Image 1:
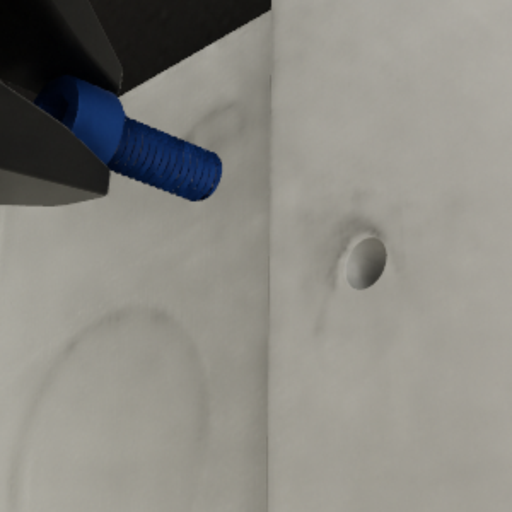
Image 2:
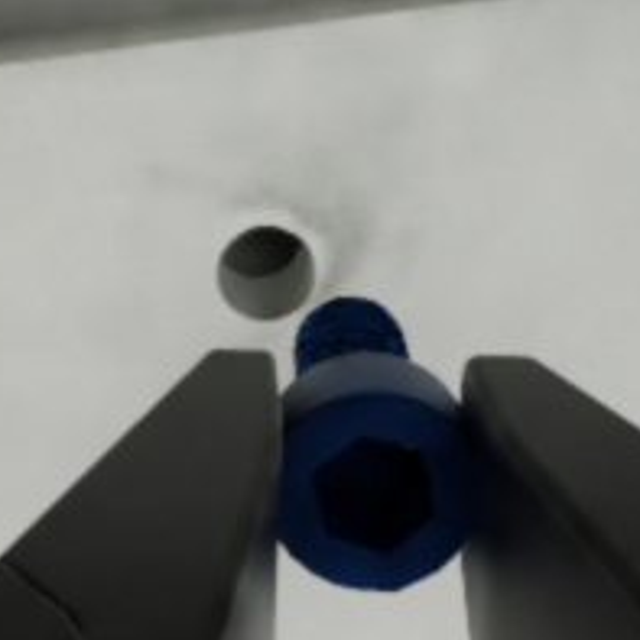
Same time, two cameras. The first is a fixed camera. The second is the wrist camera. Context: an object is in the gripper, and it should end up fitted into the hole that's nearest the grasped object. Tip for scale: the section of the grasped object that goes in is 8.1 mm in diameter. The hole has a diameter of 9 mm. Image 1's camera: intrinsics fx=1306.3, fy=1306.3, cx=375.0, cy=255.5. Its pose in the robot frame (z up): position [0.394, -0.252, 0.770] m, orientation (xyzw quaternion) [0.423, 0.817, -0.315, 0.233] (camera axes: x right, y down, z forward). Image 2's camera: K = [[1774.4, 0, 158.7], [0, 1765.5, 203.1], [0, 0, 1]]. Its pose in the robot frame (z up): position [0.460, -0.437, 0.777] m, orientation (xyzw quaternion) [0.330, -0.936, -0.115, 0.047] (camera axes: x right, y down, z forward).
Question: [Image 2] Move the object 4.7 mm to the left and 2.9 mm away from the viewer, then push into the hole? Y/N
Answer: No. Tilt the object's tail end 3° to the right and 2° away from the viewer, pivoting on its leading end. Then make that move, and guide it straight in.

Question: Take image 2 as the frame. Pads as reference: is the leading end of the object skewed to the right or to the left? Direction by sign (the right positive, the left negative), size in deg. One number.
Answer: 1
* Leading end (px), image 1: (204, 177)
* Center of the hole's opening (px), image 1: (365, 263)
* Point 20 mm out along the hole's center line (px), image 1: (281, 223)
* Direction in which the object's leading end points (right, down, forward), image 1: [0.66, 0.26, 0.70]
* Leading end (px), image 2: (348, 347)
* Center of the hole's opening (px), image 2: (266, 273)
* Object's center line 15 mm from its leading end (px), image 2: (360, 417)
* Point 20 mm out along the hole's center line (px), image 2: (283, 343)
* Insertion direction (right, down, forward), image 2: [-0.01, -0.25, 0.97]
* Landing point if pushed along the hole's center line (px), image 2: (307, 230)
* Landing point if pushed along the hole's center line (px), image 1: (348, 247)
